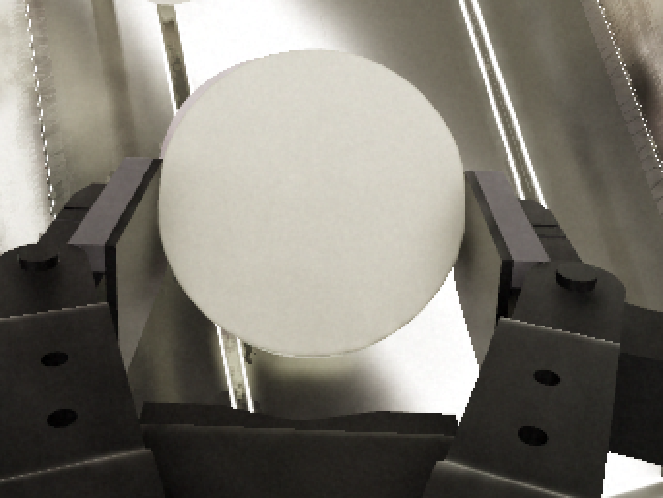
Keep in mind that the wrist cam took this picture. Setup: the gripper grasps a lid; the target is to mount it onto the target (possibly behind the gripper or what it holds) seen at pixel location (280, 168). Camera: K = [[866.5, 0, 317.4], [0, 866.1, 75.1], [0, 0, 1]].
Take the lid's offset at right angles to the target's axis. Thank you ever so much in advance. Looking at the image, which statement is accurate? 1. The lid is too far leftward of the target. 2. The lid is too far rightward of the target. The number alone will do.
2

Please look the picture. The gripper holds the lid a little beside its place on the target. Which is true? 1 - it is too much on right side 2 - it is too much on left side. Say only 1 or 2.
1

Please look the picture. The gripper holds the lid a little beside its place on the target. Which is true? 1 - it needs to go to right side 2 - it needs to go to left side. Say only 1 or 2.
2

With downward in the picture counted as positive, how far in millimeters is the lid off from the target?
+7.3 mm

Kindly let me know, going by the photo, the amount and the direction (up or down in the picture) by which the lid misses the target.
Down, 7.3 mm

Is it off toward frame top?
No
